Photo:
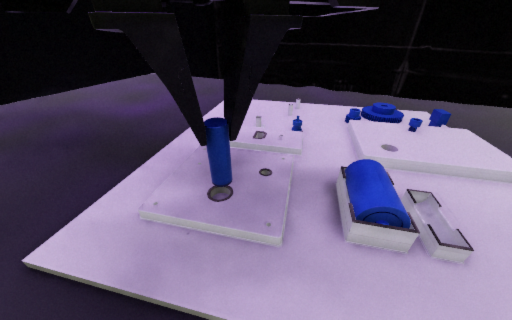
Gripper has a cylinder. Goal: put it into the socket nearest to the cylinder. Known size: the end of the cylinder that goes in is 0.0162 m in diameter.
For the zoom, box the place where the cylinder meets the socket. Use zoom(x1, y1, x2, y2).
zoom(160, 100, 300, 240)
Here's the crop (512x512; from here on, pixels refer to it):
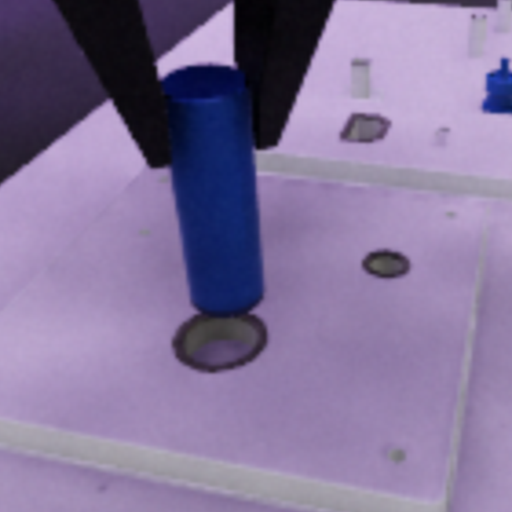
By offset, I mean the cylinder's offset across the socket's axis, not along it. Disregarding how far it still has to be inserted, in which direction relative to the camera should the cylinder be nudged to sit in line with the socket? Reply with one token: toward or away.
away
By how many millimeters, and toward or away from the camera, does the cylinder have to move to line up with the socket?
3.9 mm away from the camera.
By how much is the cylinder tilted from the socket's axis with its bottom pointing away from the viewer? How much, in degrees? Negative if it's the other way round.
3
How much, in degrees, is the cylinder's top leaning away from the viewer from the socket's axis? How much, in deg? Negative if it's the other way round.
-3
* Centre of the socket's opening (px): (220,338)
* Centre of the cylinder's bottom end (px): (227,294)
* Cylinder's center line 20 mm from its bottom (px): (218,218)
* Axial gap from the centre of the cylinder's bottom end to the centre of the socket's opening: 0.0153 m
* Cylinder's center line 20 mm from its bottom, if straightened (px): (219,215)
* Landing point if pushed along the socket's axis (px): (233,348)
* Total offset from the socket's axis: 0.0047 m
